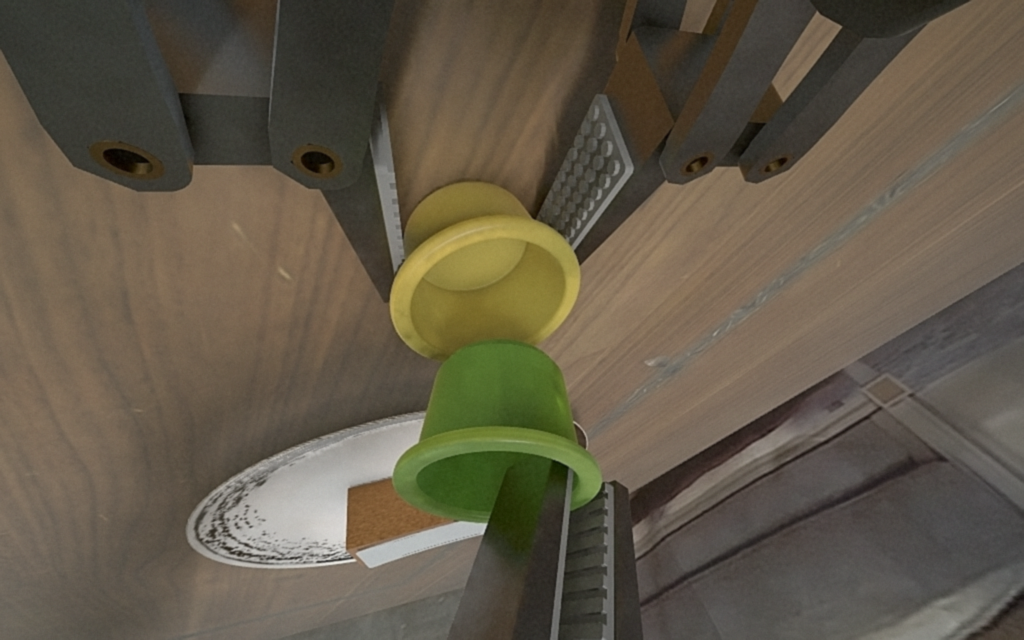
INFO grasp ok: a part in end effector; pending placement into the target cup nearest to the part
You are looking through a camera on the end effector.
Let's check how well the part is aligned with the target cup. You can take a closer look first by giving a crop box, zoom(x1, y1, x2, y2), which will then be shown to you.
zoom(310, 210, 720, 620)
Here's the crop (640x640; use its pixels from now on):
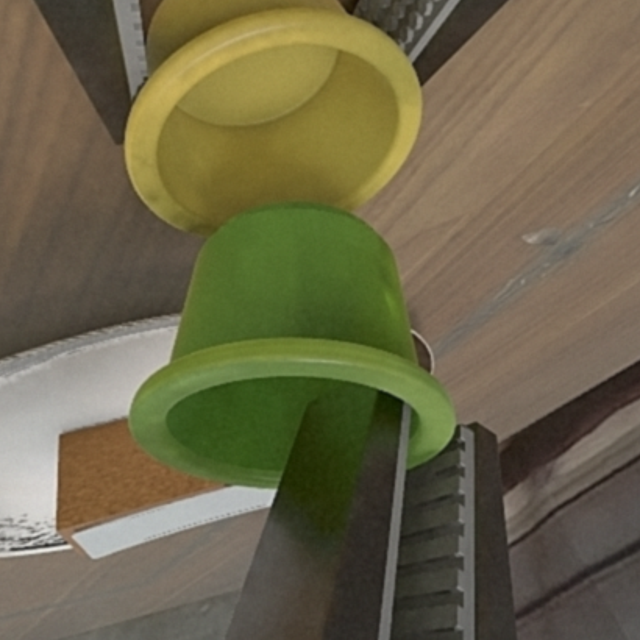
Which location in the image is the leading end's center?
(297, 262)
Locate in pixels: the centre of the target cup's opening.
(284, 153)
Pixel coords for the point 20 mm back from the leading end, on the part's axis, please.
(295, 354)
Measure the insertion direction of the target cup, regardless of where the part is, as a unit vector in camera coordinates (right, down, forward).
[-0.28, -0.71, 0.65]
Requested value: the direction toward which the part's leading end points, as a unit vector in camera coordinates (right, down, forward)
[-0.01, -0.68, 0.73]
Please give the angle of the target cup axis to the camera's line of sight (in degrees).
47
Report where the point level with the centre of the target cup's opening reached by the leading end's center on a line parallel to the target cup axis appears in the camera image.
(286, 228)
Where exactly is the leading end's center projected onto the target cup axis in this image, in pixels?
(297, 189)
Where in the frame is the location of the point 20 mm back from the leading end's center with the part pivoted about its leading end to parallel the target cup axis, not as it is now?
(325, 353)
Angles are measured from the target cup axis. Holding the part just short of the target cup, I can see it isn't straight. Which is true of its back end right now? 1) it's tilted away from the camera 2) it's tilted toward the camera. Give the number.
2
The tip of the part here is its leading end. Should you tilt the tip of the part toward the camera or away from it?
toward
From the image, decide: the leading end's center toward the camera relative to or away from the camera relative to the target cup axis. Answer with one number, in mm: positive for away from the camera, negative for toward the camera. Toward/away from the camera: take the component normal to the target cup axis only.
22.3
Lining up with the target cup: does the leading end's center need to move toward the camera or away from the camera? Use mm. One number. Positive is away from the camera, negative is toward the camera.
-22.3
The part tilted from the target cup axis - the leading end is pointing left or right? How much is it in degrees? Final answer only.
15 degrees right
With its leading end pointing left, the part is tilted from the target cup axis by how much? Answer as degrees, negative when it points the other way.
-15
